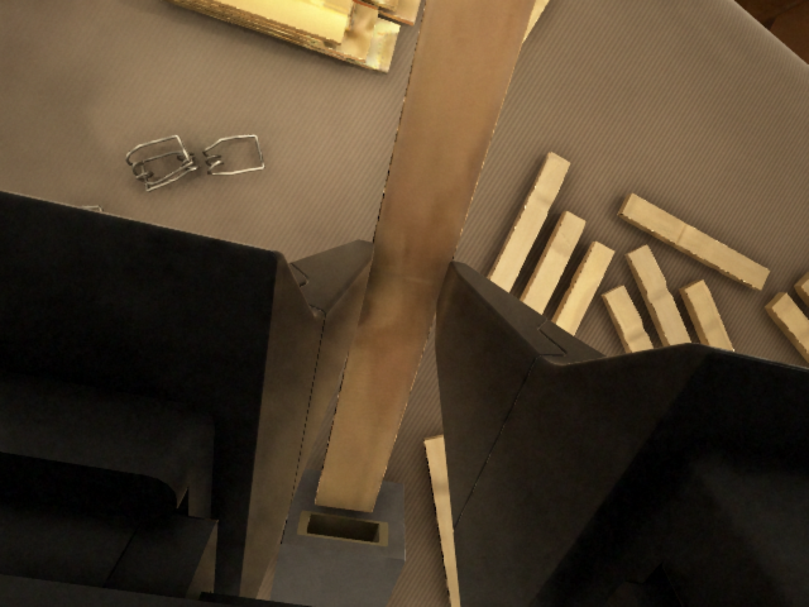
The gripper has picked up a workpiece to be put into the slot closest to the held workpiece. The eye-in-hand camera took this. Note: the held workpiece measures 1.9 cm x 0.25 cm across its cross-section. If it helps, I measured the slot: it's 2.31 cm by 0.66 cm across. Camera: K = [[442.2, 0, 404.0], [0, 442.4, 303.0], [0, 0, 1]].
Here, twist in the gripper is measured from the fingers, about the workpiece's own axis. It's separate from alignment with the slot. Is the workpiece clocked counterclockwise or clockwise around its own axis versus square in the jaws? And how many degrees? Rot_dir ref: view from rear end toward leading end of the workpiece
counterclockwise, 1 deg

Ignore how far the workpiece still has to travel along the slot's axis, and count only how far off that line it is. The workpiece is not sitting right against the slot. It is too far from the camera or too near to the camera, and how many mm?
Too far from the camera, by 6 mm.

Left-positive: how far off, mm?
2 mm

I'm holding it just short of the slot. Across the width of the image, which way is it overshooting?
To the left.

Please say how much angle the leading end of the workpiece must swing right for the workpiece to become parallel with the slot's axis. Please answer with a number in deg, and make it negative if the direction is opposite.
-1

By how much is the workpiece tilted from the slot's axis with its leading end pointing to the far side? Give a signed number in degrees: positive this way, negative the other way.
-1

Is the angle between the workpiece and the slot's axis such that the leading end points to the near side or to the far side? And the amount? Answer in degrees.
near side, 1 deg

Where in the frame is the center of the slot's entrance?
(344, 528)

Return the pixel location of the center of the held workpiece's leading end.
(343, 505)

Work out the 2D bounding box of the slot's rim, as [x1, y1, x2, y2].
[306, 513, 379, 543]

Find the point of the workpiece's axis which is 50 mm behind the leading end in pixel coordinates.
(375, 388)

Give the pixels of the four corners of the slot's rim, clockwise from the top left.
(309, 513), (379, 523), (379, 543), (306, 533)

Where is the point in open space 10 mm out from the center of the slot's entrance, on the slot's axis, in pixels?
(350, 508)

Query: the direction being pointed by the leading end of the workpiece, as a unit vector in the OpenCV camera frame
[-0.24, 0.85, 0.46]

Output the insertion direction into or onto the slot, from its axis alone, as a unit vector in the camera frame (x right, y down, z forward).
[-0.25, 0.85, 0.47]

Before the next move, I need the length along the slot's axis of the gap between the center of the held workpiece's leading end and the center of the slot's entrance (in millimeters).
3 mm

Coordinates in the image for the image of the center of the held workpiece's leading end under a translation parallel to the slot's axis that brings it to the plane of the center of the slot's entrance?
(342, 511)

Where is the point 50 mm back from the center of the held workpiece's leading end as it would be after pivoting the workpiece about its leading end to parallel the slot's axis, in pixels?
(377, 390)

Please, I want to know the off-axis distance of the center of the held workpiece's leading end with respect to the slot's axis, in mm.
6 mm
